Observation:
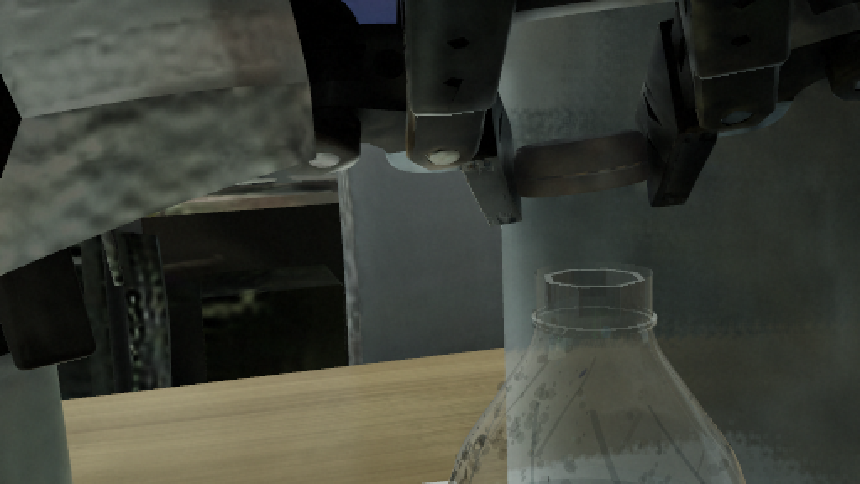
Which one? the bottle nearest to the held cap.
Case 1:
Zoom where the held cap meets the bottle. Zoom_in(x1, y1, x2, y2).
zoom_in(510, 80, 740, 310)
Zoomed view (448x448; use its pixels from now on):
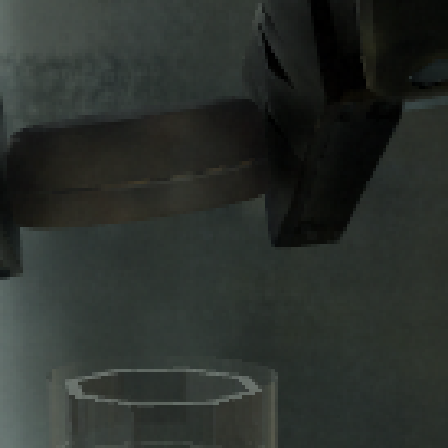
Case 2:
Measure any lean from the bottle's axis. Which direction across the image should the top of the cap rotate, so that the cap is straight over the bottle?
Right
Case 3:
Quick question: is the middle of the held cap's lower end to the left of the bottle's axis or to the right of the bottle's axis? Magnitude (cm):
Left, 0.19 cm
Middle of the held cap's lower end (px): [141, 207]
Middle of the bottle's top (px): [161, 385]
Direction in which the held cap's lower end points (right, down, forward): [0.15, 0.98, 0.14]
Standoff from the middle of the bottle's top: 1.91 cm
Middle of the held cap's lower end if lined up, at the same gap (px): [159, 204]
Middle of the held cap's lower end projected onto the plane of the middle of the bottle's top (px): [143, 390]
